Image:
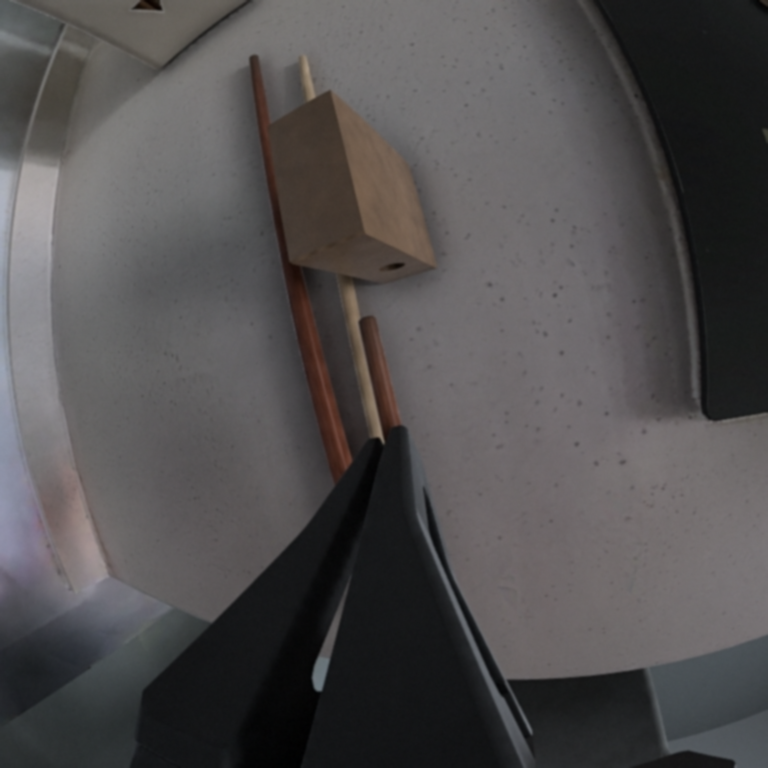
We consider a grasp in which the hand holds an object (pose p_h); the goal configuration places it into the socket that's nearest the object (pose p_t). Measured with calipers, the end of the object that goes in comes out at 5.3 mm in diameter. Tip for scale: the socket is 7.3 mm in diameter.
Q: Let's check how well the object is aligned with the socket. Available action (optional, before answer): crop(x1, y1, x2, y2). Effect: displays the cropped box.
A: crop(240, 220, 480, 460)
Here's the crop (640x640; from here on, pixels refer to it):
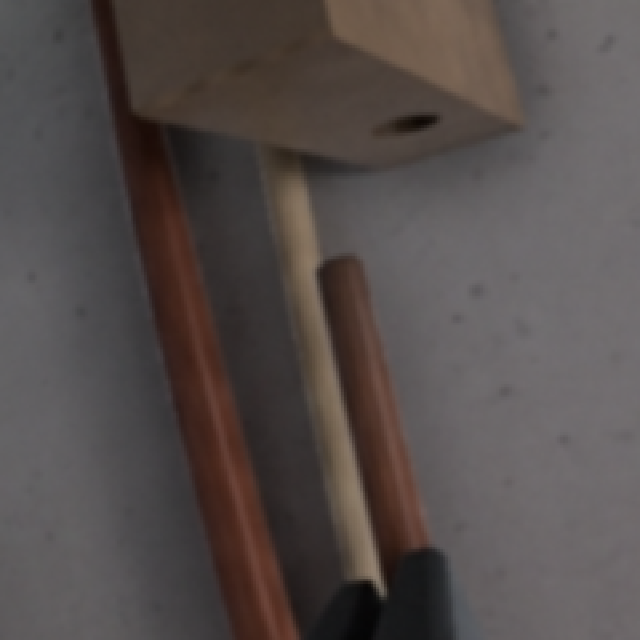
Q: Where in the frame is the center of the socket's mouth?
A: x=405, y=125
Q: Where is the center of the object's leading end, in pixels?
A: x=336, y=259
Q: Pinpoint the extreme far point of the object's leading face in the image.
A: x=338, y=262
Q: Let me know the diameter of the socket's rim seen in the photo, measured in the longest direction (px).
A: 73 px
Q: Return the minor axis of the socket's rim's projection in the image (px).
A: 17 px
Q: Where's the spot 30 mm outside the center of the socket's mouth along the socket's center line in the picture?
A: x=472, y=415
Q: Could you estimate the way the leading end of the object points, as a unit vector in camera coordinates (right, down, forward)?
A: [-0.22, -0.97, -0.05]
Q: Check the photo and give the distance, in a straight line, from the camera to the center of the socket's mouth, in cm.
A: 10.2 cm
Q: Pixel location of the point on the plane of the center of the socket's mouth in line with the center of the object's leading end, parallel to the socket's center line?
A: x=308, y=134
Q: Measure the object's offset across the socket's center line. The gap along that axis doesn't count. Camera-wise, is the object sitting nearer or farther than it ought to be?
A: nearer
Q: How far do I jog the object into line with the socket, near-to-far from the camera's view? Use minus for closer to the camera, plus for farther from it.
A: +5 mm
